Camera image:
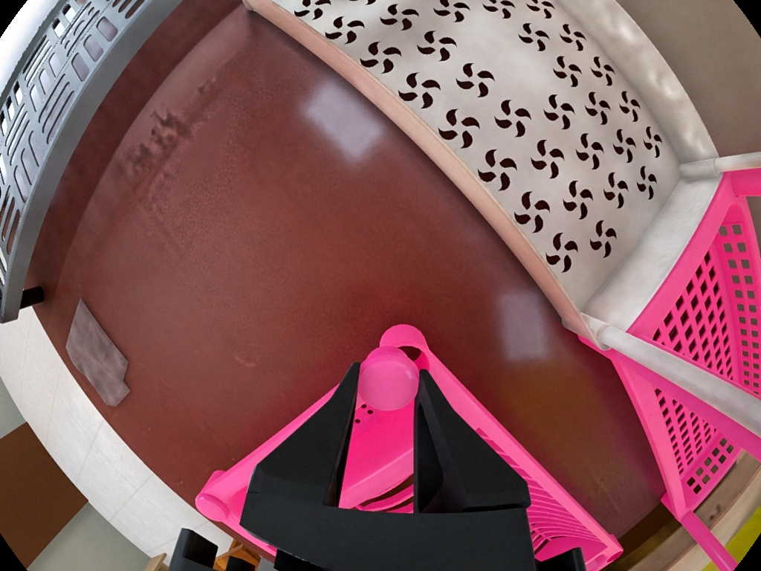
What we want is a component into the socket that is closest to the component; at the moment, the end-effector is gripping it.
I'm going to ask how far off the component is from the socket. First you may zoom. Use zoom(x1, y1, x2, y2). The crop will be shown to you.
zoom(330, 280, 460, 410)
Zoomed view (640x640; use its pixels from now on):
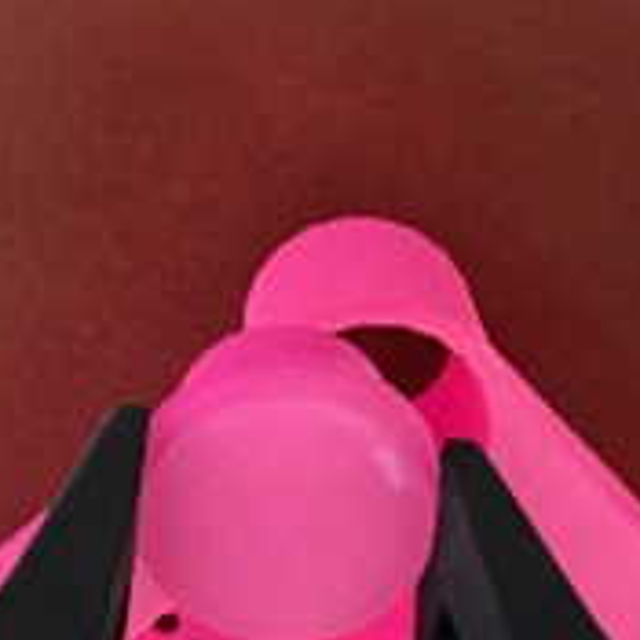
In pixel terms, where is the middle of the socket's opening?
[376, 431]
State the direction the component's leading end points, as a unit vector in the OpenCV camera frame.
[0.00, -0.25, 0.97]
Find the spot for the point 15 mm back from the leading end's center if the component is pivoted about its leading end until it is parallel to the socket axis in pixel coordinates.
[284, 487]
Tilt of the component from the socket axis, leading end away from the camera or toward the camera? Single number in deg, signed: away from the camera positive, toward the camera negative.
-5
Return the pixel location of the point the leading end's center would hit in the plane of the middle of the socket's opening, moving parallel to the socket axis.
[282, 414]
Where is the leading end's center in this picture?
[282, 421]
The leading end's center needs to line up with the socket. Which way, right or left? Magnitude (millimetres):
10 mm right
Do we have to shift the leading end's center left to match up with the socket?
No
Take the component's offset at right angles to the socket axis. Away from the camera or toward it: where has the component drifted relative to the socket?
Toward it
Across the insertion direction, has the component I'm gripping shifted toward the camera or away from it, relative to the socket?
It has shifted toward the camera.
